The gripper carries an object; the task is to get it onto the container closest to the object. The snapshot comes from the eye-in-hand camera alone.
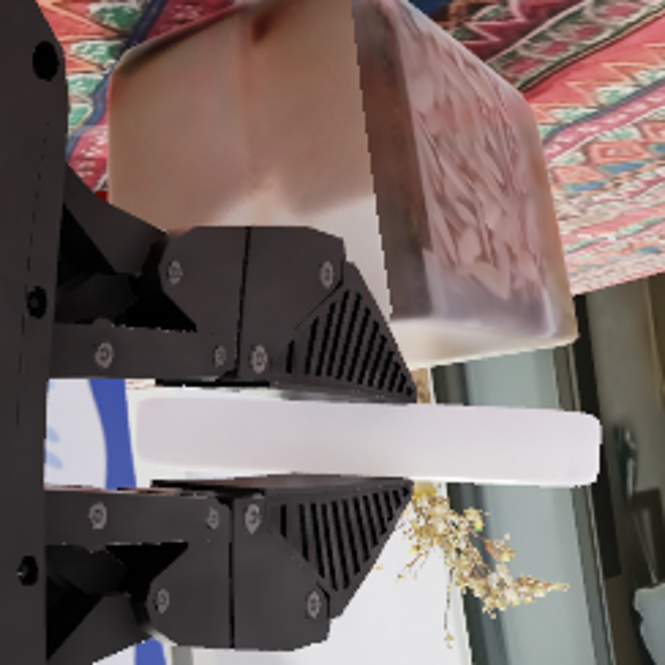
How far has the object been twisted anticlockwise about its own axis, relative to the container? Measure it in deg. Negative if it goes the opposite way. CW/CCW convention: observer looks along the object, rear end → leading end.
-17
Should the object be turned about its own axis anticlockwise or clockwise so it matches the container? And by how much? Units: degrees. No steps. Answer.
17° anticlockwise
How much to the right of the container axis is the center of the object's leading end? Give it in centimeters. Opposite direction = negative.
0.0
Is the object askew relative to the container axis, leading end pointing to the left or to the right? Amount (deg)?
10° right
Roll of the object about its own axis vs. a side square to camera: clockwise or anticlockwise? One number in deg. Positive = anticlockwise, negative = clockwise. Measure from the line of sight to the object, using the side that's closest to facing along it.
12
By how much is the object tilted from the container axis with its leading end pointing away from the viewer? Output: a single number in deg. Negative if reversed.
0
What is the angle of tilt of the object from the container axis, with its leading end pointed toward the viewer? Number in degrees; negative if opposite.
0
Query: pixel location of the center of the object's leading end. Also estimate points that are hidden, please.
[384, 414]
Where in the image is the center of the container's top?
[377, 355]
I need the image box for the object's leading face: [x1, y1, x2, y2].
[151, 392, 538, 428]
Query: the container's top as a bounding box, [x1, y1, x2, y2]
[109, 312, 585, 378]
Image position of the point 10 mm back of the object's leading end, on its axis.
[382, 446]
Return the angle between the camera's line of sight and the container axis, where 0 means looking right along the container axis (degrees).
84
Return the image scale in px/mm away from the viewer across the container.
0.3
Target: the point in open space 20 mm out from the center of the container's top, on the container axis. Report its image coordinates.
[384, 414]
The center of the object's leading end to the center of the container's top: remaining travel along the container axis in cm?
2.1 cm
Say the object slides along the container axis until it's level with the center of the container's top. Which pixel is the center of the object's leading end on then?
[376, 349]
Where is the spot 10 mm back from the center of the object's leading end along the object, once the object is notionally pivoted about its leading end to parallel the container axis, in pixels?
[388, 446]
